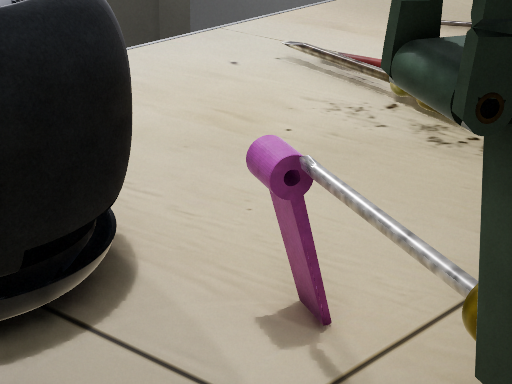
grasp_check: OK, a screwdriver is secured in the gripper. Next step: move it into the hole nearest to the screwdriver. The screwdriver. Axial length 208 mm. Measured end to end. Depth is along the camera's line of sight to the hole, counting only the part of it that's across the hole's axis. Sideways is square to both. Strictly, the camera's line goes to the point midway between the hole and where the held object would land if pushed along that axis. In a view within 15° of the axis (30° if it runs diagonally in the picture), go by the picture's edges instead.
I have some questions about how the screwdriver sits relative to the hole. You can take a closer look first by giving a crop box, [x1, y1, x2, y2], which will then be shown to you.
[260, 110, 360, 210]
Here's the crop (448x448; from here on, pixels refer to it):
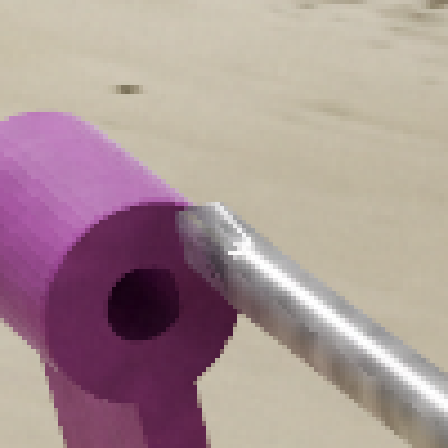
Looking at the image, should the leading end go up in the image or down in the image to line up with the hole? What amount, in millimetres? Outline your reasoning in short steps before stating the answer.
Leading end at [183, 215], hole at [144, 303]
Gap along the axis ≈ 0.6 mm
Pushed straight in, it lands at [180, 212]
Its miss has a component of 93.2 px up in the image
Scale that way ≈ 12.65 px/mm
Offset = 93.2 / 12.65 = 7.4 mm
Answer: 7.4 mm down
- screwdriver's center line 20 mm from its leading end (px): [288, 295]
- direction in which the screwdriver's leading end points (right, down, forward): [-0.36, -0.33, 0.87]
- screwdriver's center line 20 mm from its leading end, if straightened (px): [287, 297]
